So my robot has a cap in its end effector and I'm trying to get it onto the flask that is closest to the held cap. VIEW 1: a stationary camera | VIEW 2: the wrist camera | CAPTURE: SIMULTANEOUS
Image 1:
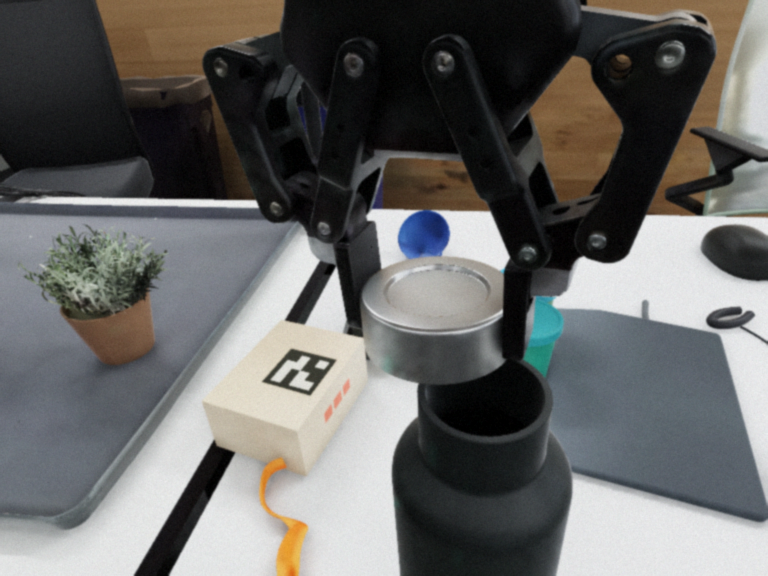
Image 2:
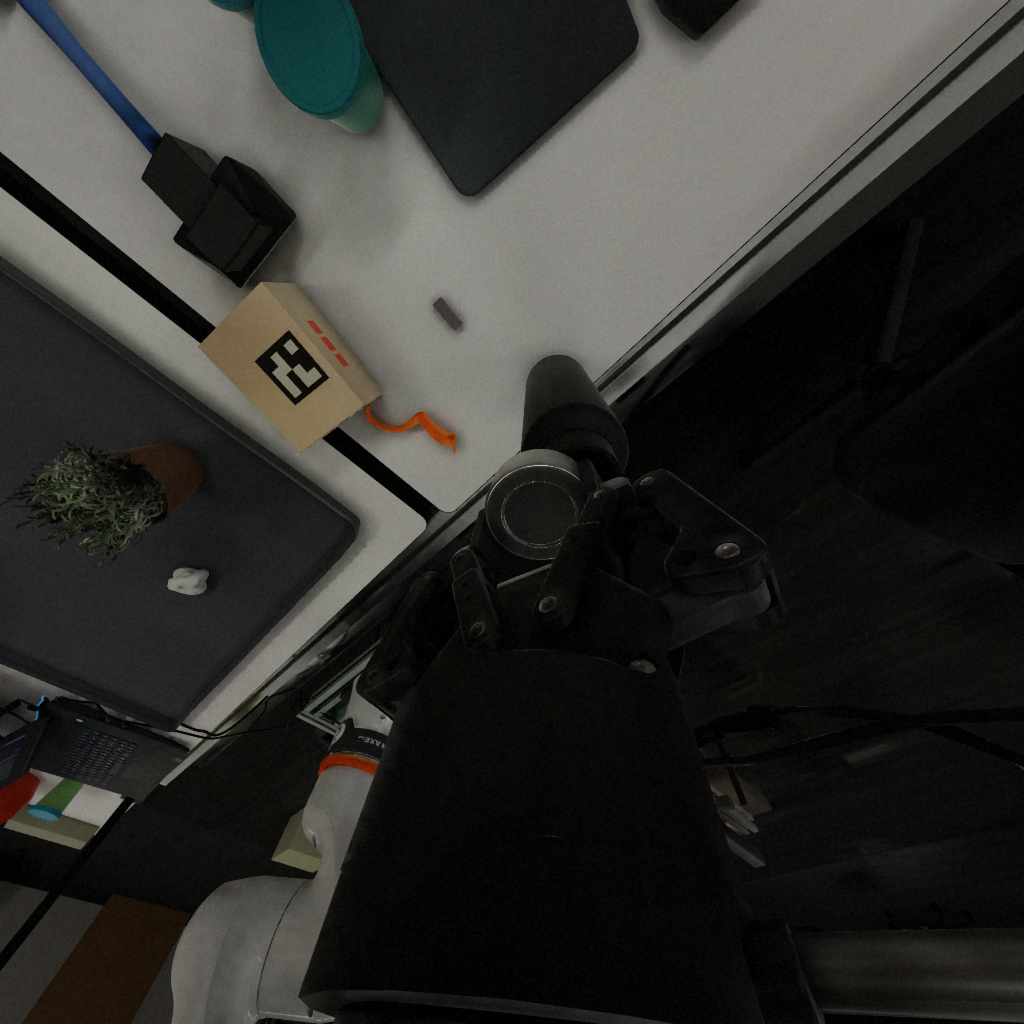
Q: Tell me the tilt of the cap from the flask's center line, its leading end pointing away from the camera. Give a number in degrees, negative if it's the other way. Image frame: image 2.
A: 2.4
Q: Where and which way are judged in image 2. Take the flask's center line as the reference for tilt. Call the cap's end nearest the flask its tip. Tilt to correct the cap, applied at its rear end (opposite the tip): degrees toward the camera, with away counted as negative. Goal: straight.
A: -2.4°
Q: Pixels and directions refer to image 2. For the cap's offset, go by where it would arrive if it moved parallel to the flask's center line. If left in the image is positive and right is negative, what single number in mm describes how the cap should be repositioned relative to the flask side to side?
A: -23 mm
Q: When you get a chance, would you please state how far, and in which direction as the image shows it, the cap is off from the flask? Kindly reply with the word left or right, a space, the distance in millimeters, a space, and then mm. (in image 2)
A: left 23 mm
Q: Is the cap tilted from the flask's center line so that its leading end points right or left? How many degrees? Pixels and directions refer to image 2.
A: Right, 2.7°
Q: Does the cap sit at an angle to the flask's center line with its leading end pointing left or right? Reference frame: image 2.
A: Right
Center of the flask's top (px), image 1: (483, 390)
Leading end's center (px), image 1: (437, 338)
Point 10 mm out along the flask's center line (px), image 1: (485, 369)
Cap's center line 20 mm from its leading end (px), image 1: (436, 292)
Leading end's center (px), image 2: (540, 497)
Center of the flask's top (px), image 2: (581, 484)
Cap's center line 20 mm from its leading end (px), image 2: (539, 514)
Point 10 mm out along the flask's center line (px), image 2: (583, 492)
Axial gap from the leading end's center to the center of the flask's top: 11 mm
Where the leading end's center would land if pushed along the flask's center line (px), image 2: (540, 488)
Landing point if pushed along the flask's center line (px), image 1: (438, 360)
